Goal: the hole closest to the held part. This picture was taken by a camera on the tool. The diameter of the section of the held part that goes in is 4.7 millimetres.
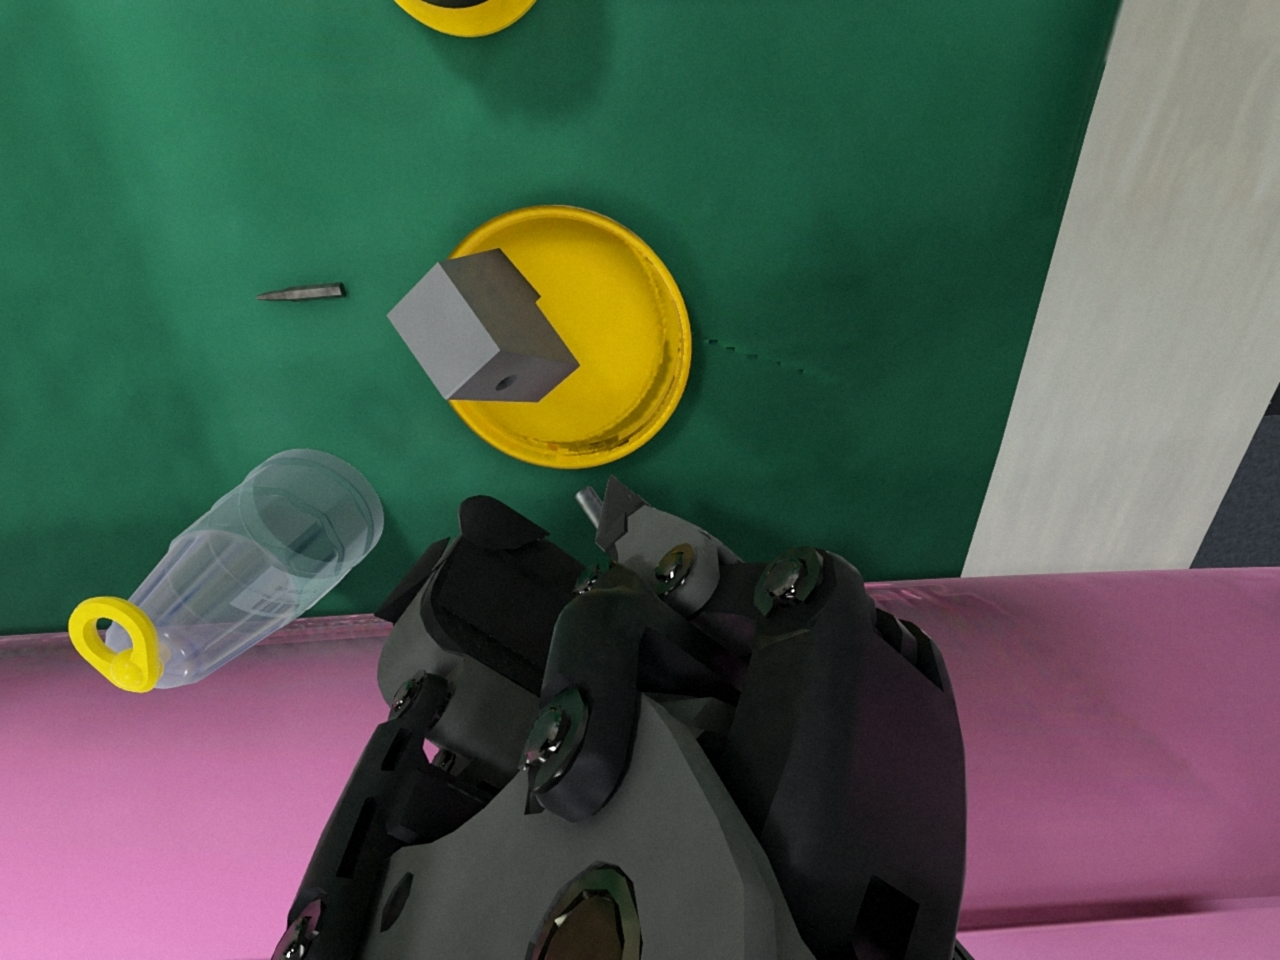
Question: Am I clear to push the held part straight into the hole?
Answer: No. Shift the held part 1.6 mm further from the camera. Then slide it straight in.
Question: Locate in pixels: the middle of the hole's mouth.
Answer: [506, 382]
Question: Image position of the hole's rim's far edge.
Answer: [508, 386]
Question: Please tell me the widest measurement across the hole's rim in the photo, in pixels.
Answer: 26 px
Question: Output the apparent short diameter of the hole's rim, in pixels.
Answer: 9 px
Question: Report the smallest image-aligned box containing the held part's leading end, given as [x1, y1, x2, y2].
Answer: [573, 485, 590, 496]
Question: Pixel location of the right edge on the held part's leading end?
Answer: [590, 485]
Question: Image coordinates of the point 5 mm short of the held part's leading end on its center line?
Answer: [594, 507]
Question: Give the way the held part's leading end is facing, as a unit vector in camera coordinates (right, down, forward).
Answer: [-0.58, -0.81, 0.06]
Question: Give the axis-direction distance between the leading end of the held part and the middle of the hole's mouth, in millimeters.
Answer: 33.0 mm
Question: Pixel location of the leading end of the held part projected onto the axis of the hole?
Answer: [582, 491]
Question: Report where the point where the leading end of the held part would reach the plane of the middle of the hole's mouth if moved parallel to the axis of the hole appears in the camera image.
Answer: [504, 381]
